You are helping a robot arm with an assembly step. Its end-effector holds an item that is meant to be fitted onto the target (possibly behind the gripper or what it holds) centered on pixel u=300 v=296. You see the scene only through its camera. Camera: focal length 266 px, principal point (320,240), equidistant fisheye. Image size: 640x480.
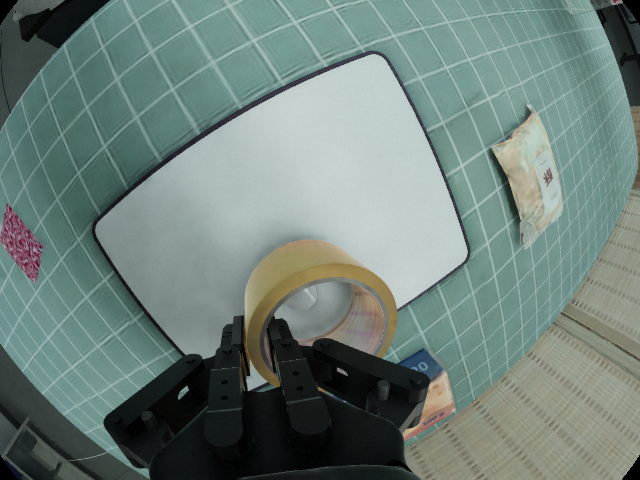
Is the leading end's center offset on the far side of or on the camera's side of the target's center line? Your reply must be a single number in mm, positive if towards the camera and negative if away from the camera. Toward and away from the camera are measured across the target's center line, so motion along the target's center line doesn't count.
0

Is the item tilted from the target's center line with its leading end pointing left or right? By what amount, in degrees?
left, 5 degrees

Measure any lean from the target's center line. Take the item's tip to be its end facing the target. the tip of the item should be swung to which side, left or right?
right

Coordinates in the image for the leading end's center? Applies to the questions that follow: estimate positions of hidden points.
(306,298)

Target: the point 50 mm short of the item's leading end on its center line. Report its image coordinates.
(324,333)

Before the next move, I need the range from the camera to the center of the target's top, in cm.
21.4 cm

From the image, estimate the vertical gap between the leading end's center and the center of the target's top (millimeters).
8 mm

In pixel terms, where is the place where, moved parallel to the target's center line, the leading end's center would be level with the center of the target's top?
(305,294)
